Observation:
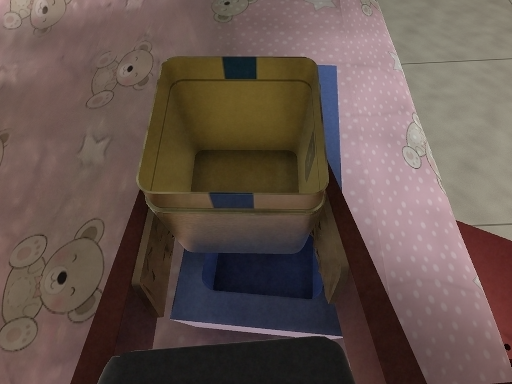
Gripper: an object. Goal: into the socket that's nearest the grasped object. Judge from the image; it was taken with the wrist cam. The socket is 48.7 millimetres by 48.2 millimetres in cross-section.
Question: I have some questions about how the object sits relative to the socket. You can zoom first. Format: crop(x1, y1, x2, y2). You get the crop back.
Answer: crop(70, 70, 370, 370)
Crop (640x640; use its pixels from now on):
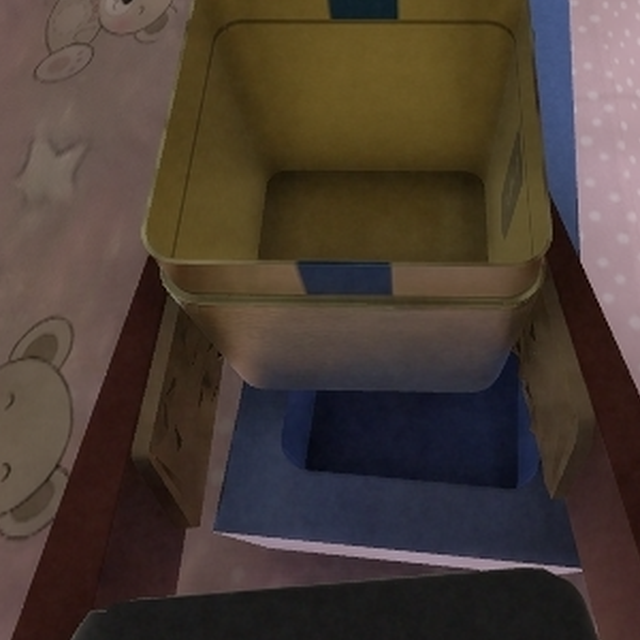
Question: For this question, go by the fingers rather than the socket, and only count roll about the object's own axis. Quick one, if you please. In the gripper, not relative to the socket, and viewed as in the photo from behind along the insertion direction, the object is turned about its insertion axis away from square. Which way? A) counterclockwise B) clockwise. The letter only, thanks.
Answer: B
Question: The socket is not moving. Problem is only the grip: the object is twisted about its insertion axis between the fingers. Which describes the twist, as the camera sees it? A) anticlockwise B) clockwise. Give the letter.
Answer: B
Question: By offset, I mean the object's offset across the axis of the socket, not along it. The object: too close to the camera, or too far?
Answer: Too far
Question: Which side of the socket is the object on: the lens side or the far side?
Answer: the far side
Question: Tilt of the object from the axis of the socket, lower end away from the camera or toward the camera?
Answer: away
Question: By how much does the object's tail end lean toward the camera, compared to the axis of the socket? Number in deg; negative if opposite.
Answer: 1.6
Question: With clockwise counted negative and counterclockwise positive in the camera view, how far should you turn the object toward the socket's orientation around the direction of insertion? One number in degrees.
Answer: -4.2°
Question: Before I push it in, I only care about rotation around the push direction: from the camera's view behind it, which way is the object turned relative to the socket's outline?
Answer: Counterclockwise
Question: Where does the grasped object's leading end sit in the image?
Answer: [372, 270]
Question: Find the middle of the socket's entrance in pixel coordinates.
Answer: [416, 354]
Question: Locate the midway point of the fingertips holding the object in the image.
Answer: [361, 256]
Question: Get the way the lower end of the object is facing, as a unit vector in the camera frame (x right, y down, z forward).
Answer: [0.01, 0.44, 0.90]
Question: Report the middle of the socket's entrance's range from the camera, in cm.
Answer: 13.0 cm
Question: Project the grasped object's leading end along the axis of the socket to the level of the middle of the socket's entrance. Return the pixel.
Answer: [376, 300]
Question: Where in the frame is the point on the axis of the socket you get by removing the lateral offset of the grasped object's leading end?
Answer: [415, 329]
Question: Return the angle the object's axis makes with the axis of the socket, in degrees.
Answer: 1.8
